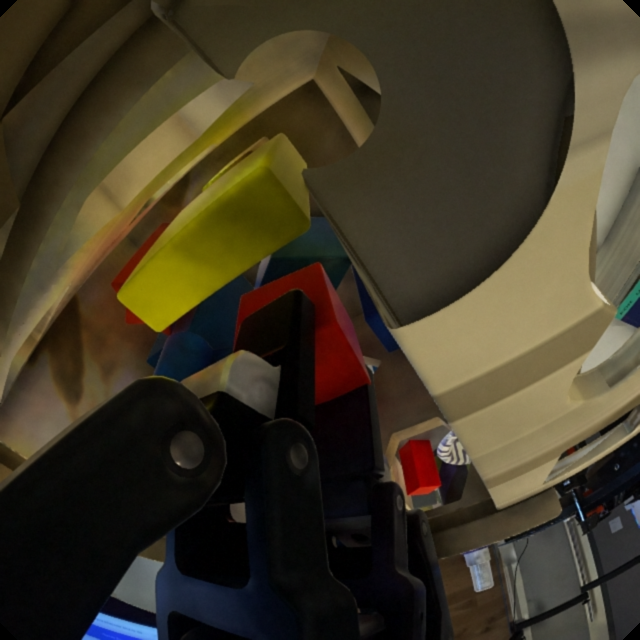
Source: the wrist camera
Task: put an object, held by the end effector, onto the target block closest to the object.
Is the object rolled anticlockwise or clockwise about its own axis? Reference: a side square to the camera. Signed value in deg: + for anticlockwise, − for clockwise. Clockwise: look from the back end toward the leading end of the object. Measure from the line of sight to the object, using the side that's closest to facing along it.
28.5
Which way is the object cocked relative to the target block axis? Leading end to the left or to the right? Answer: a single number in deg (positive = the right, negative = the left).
0.7
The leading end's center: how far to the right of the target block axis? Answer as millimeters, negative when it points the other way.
0
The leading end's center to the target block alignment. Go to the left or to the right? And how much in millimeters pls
0 mm
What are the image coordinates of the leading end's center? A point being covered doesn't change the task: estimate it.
(298, 309)
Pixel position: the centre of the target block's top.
(298, 288)
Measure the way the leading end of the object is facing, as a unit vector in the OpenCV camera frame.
[-0.04, -0.66, 0.75]
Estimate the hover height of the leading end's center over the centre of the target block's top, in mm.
13 mm
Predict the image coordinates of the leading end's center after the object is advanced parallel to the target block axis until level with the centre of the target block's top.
(298, 288)
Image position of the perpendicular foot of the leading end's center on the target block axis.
(298, 310)
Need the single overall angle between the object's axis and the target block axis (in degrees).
0.8°
